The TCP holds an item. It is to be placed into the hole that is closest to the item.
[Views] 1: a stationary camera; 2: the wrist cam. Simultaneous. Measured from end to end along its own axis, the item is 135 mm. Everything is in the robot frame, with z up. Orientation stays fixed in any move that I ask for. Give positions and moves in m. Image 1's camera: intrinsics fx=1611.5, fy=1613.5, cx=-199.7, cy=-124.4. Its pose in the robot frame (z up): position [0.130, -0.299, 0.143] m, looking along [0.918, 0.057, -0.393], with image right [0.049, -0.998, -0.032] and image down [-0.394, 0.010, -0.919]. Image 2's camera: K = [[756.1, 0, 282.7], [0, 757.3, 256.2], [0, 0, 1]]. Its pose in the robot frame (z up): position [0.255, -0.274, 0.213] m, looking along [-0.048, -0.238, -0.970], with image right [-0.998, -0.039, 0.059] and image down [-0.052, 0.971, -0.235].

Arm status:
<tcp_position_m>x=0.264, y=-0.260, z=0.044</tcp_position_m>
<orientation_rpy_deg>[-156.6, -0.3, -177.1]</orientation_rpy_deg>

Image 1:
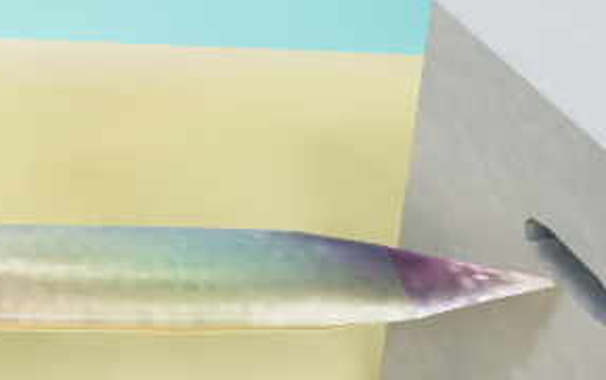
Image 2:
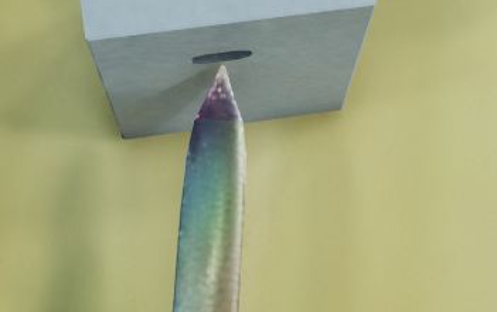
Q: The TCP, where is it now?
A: x=0.264, y=-0.260, z=0.044
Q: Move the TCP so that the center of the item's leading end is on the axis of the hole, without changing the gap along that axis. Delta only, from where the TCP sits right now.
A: x=0.000, y=0.000, z=0.001
